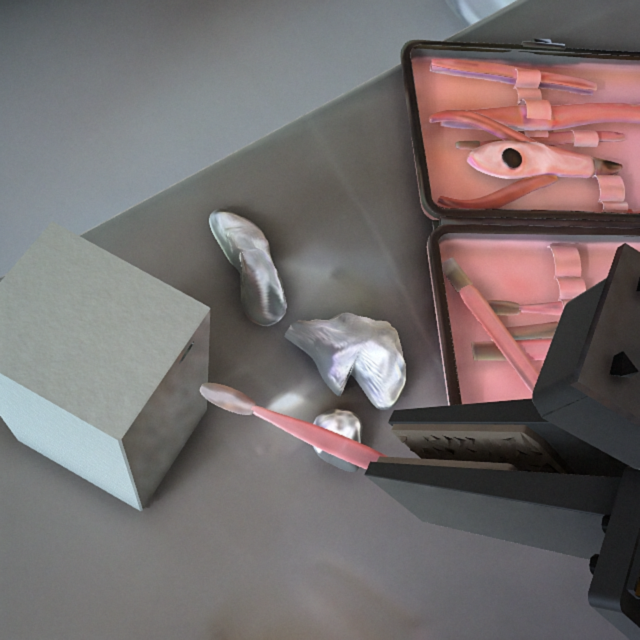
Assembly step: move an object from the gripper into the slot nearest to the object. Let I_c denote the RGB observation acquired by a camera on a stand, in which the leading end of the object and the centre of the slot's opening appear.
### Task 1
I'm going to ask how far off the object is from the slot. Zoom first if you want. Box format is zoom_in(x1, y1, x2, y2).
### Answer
zoom_in(130, 320, 300, 490)
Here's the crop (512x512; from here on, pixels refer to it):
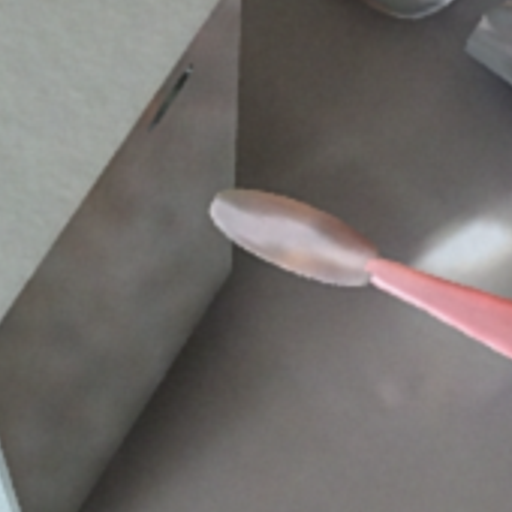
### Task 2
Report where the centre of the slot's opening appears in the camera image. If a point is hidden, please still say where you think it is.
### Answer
(170, 98)
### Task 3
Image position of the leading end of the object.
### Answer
(213, 202)
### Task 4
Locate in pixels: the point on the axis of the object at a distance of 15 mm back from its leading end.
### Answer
(360, 264)
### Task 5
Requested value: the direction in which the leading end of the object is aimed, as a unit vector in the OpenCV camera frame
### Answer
[-0.92, -0.38, 0.01]
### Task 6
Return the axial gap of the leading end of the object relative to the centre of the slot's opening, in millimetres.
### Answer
7
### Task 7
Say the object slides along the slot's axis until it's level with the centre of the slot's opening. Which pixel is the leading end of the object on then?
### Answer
(146, 165)
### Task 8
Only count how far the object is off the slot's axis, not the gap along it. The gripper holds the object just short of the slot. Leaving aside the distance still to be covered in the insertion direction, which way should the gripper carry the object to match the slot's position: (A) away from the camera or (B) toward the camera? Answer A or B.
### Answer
B
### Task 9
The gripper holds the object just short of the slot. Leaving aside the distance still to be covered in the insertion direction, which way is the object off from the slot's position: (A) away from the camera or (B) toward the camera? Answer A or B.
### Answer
A
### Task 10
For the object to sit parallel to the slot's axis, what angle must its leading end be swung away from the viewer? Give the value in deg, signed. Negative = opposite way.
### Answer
3
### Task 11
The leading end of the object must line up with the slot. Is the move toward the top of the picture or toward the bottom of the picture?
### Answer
Up
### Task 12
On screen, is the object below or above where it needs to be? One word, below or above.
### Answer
below
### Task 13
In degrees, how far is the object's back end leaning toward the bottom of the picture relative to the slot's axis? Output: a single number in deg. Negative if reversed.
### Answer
-6
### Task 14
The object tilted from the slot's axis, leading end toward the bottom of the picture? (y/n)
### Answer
Yes
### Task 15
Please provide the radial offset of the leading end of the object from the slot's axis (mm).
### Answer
8
